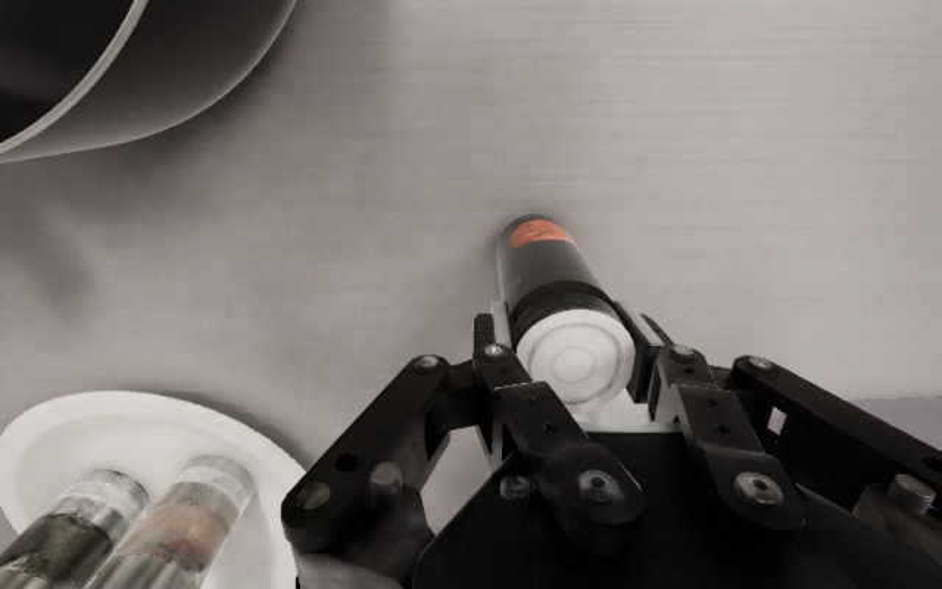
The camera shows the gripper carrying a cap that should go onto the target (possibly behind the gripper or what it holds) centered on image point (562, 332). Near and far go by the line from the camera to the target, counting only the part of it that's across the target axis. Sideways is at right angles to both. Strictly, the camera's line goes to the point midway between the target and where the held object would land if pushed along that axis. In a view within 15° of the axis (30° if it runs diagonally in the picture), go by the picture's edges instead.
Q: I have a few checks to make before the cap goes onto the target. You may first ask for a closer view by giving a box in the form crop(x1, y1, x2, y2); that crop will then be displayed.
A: crop(470, 180, 720, 430)
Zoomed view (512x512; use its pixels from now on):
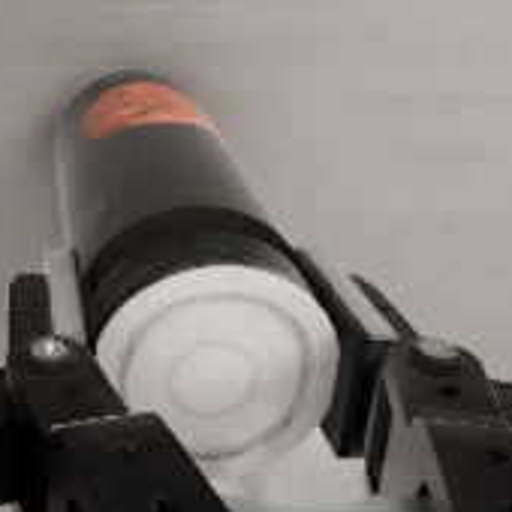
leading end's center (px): (196, 337)
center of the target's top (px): (190, 312)
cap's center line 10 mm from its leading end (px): (209, 370)
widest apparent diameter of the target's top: 235 px
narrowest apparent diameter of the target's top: 199 px
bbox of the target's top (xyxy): [73, 205, 308, 408]
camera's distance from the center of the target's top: 15.6 cm
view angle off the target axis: 32°
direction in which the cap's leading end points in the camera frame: [0.00, -0.43, 0.91]
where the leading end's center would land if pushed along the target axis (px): (194, 329)
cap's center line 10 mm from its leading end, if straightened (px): (208, 370)
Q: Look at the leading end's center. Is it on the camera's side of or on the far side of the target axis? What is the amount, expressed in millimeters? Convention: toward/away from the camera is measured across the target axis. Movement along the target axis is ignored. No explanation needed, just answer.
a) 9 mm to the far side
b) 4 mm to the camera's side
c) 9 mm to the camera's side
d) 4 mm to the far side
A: d
